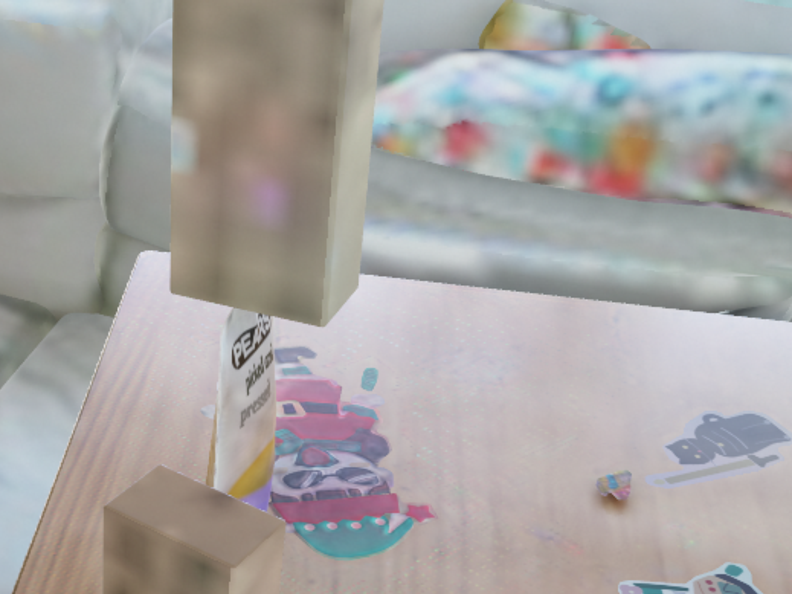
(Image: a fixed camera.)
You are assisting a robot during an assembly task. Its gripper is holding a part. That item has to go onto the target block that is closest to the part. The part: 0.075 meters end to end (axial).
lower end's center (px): (264, 291)
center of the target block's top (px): (195, 512)
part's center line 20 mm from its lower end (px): (270, 164)
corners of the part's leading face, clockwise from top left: (168, 294), (210, 257), (359, 289), (325, 330)
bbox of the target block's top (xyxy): [100, 460, 289, 569]
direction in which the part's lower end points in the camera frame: [-0.05, 0.85, 0.53]
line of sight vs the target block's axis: 53°
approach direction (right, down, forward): [-0.08, 0.82, 0.56]
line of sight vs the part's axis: 64°

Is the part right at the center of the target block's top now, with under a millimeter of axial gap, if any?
no
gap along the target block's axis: 32.6 mm
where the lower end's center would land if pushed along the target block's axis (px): (250, 468)

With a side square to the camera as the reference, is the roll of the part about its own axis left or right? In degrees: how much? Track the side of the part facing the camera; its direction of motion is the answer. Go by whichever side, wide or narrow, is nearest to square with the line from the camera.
22° left

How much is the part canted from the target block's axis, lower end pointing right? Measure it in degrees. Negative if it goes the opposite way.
2

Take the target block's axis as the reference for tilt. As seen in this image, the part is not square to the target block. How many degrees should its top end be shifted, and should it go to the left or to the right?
2 degrees, to the right

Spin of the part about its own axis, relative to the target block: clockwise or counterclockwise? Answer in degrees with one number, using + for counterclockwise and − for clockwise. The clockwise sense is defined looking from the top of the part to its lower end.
10

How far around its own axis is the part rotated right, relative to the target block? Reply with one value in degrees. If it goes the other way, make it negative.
10

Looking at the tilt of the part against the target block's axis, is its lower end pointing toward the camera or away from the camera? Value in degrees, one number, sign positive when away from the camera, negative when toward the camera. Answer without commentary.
-2

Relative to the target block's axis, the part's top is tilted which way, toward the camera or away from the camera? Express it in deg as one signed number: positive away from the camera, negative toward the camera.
2

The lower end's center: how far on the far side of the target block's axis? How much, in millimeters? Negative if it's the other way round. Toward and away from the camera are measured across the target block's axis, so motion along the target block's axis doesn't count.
12.7
